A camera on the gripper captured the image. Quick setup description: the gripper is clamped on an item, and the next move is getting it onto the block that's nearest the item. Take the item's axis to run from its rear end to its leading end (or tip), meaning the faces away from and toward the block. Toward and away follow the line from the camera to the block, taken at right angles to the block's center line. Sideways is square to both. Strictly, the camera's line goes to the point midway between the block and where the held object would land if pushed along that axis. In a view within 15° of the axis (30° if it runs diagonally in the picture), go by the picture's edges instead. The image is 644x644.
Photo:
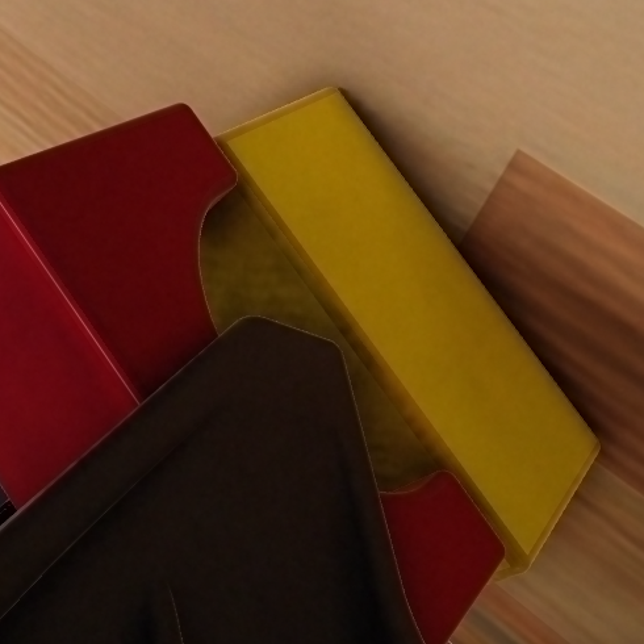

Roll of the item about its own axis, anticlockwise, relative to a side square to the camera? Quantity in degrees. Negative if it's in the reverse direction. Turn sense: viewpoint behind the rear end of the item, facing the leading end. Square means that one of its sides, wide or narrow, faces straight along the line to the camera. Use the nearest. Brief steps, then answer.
Across its leading end, its midline runs from (124, 165) to (418, 583)
Square to the camera, that would run from (119, 171) to (426, 580)
So it's rolled about 3° clockwise
Answer: -3

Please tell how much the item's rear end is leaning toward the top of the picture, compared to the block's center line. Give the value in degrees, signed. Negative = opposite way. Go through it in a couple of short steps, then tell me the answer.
Leading end at (268, 369)
10 mm back along its center line: (218, 407)
If it were straight, that would be at (219, 408)
The difference has a component of 1.4 px toward the top of the picture
At about 8.95 px/mm, that's 1.4 / 8.95 = 0.2 mm
Its rear end leans asin(0.2 / 10) = 1° that way, so its leading end points toward the bottom of the picture
Answer: 1

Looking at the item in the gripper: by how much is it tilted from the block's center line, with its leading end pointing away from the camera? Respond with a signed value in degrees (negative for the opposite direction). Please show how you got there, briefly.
Leading end at (268, 369)
10 mm back along its center line: (218, 407)
If it were straight, that would be at (219, 408)
The difference has a component of 0.5 px further from the camera
At about 5.99 px/mm, that's 0.5 / 5.99 = 0.1 mm
Its rear end leans asin(0.1 / 10) = 1° that way, so its leading end points nearer to the camera
Answer: -1

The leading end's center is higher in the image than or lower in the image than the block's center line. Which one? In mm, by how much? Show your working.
Leading end at (268, 369), block at (289, 398)
Gap along the axis ≈ 1.6 mm
Pushed straight on, it lands at (275, 364)
Its miss has a component of 35.2 px toward the top of the picture
Scale that way ≈ 8.3 px/mm
Offset = 35.2 / 8.3 = 4.2 mm
Answer: Higher, 4.2 mm

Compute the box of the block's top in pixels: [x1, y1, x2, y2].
[91, 132, 533, 631]

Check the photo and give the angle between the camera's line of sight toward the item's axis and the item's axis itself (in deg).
45 deg
